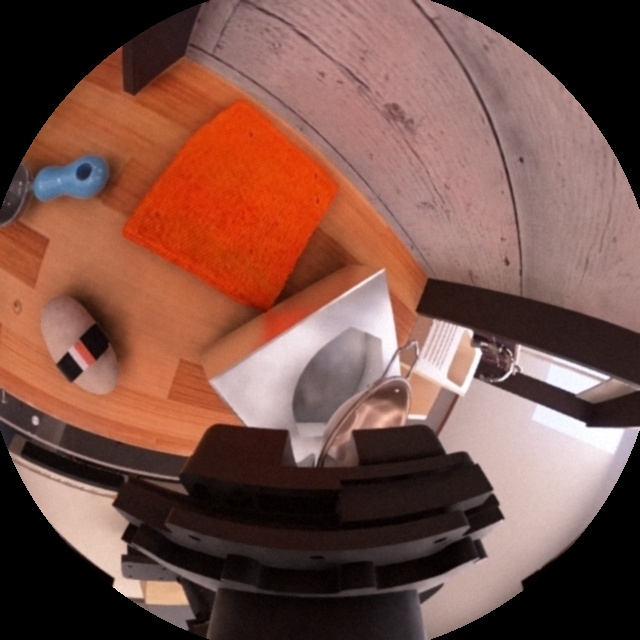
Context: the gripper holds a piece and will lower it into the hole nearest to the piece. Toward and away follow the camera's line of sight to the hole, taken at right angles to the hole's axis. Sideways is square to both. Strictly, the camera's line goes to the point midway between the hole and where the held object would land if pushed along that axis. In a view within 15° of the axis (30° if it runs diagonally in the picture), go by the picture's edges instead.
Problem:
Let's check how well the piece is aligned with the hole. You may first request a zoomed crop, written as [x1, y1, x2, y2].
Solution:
[190, 270, 440, 520]
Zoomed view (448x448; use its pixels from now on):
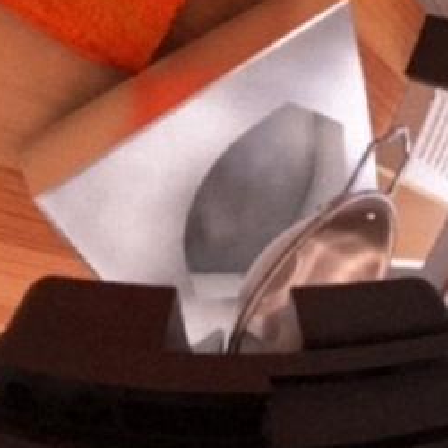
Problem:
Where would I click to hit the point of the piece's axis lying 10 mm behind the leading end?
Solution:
(291, 284)
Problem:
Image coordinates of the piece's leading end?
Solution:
(275, 273)
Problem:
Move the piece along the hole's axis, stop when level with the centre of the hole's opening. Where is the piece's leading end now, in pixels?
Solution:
(270, 269)
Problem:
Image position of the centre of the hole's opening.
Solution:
(275, 210)
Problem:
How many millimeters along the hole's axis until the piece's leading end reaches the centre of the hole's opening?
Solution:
3.8 mm
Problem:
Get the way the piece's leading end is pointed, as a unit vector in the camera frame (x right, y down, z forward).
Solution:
[-0.63, -0.21, 0.75]
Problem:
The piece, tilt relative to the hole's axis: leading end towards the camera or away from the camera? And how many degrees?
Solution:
1° towards
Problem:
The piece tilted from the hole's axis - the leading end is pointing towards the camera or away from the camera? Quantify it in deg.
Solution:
1° towards
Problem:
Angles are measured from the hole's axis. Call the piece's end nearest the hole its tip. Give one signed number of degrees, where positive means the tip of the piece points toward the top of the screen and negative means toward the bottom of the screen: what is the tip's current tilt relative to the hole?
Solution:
-4
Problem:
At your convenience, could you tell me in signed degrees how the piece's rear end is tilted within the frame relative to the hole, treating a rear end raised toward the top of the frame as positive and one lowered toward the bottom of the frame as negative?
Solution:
+4°
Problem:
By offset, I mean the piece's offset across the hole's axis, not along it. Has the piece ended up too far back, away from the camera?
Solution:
Yes
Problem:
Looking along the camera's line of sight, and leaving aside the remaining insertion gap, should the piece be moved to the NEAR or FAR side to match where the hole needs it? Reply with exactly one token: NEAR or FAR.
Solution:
NEAR
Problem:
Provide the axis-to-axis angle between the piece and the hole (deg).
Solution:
4
